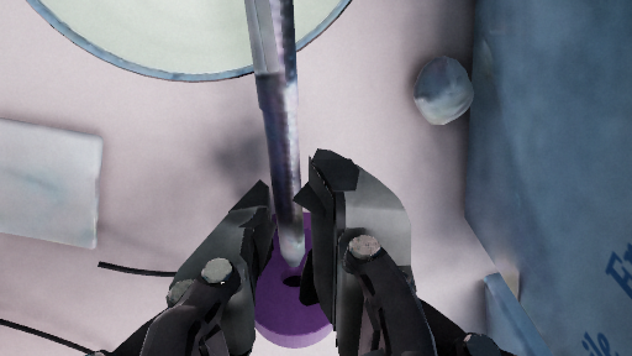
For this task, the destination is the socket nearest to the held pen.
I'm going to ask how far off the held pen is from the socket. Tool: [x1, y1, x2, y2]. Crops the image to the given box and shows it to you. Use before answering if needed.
[220, 190, 350, 320]
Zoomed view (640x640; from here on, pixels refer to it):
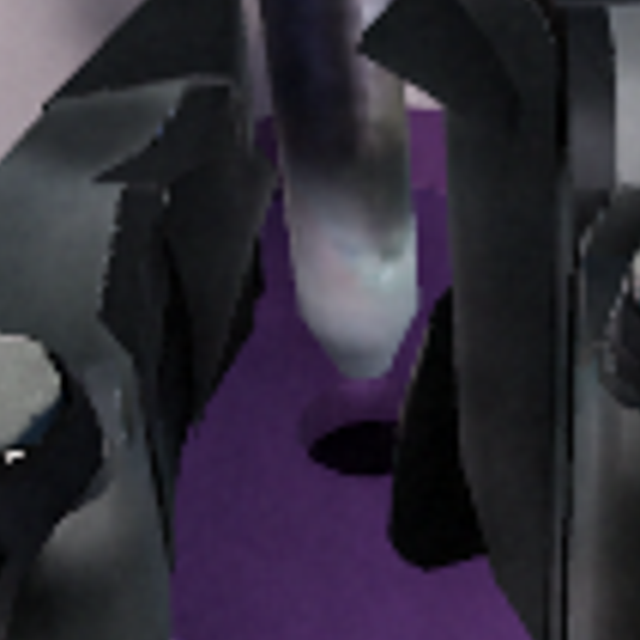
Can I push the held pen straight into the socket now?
No. Tilt the held pen's rear end 3 degrees right and 13 degrees towards the camera, pivoting on its leading end. Then push it straight in.
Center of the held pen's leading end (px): (365, 367)
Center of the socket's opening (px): (371, 426)
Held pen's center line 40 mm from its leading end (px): (335, 75)
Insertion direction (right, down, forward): [-0.04, 0.56, 0.83]
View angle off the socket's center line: 19 degrees
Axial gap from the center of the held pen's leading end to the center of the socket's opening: 15 mm
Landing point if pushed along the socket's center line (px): (365, 420)
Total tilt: 14 degrees
